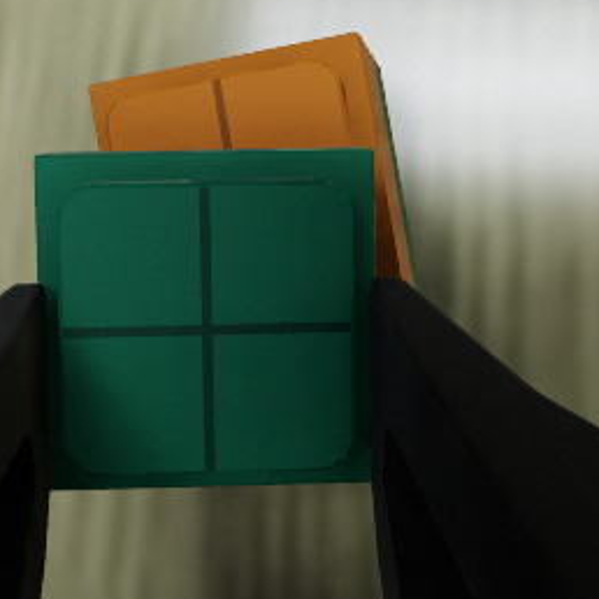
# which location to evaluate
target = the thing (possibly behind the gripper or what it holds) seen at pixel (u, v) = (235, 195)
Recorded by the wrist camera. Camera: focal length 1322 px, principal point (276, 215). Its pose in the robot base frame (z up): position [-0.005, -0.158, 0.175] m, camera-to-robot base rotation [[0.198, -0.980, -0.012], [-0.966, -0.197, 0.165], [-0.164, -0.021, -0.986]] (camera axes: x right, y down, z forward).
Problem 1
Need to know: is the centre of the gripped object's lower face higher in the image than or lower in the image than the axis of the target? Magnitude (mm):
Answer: 12 mm lower
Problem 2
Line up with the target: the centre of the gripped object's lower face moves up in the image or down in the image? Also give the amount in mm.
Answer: 12 mm up
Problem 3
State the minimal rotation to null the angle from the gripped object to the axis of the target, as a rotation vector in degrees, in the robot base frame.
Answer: [-13, 3, 0]
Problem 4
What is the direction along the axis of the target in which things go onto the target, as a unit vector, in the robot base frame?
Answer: [0.00, 0.00, -1.00]
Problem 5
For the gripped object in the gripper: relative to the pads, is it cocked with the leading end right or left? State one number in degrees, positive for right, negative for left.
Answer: 0
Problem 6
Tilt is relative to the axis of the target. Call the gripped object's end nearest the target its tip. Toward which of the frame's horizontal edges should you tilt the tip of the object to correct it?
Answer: Toward the bottom edge
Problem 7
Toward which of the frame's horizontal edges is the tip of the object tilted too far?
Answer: Toward the top edge
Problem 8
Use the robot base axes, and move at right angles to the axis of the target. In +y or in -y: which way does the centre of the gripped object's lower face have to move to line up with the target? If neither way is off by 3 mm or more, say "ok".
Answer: ok
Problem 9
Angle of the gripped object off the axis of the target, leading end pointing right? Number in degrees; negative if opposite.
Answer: -12
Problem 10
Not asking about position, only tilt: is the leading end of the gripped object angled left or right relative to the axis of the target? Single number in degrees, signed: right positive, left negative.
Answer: -12
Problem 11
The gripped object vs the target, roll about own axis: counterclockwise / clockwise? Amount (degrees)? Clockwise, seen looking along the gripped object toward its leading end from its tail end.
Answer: 9 degrees clockwise
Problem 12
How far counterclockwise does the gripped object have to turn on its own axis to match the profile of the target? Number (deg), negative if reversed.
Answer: 9
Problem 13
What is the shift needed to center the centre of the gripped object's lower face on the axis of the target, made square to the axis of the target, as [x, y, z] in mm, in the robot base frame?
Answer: [11.5, 1.8, 0.0]
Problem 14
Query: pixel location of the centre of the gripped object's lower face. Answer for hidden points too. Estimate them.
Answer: (209, 307)
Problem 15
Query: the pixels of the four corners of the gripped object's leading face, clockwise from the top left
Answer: (46, 152), (364, 146), (367, 457), (56, 465)
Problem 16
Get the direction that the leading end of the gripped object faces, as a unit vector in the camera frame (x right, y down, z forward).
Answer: [-0.04, -0.07, 1.00]
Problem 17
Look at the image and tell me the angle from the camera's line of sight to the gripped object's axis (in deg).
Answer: 8
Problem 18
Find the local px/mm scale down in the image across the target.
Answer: 9.2
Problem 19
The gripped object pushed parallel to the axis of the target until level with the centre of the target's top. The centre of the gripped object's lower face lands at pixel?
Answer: (230, 302)
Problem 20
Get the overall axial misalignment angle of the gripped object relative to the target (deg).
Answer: 13
